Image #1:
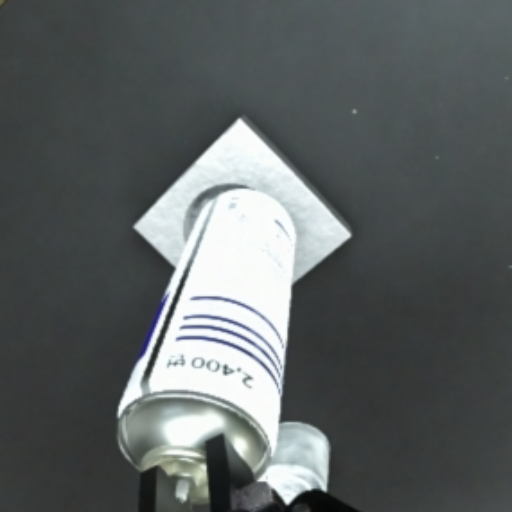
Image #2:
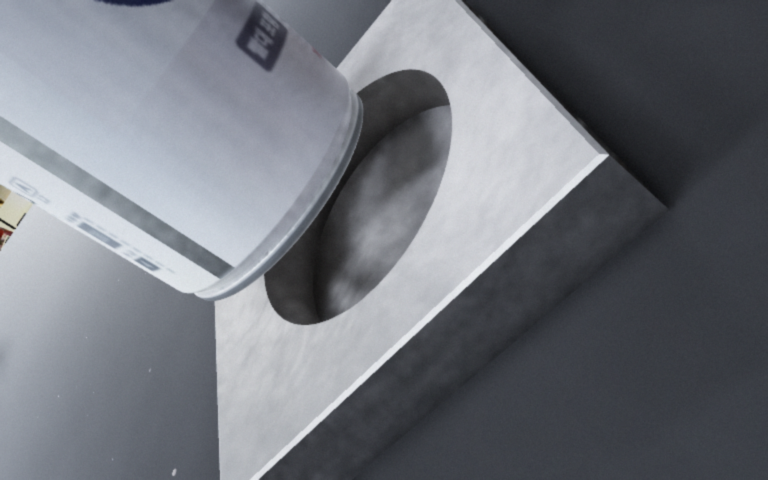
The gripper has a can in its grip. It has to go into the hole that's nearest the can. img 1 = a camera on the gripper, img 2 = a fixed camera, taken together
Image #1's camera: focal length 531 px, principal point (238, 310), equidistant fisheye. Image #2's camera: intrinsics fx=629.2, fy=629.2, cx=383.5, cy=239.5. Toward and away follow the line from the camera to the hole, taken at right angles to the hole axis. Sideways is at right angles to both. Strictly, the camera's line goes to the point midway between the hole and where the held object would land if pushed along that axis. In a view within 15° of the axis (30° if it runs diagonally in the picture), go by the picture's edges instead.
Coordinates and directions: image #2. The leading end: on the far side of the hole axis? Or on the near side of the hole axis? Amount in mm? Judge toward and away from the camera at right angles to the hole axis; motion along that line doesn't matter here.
Far side, 8.3 mm
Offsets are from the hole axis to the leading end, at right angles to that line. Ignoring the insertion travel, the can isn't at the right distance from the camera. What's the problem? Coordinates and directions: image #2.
It's too far from the camera.
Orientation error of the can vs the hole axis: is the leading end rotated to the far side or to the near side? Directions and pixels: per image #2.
Near side
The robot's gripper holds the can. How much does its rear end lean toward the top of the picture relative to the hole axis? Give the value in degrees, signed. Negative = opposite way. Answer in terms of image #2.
+7
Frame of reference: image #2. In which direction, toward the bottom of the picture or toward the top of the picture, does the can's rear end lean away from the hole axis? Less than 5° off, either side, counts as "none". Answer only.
Up
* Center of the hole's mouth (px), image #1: (232, 232)
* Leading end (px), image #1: (245, 232)
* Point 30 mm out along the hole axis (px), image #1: (222, 249)
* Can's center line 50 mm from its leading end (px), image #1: (234, 275)
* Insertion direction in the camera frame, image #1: [0.17, -0.46, 0.87]
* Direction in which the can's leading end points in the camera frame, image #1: [0.13, -0.59, 0.80]
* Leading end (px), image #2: (276, 192)
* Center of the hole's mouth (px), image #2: (346, 191)
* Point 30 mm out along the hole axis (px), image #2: (234, 124)
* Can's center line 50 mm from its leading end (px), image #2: (75, 43)
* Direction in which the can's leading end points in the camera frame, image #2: [0.69, 0.54, 0.47]
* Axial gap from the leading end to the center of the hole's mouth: 11.4 mm
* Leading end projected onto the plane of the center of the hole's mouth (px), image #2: (314, 213)
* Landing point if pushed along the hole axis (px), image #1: (248, 226)
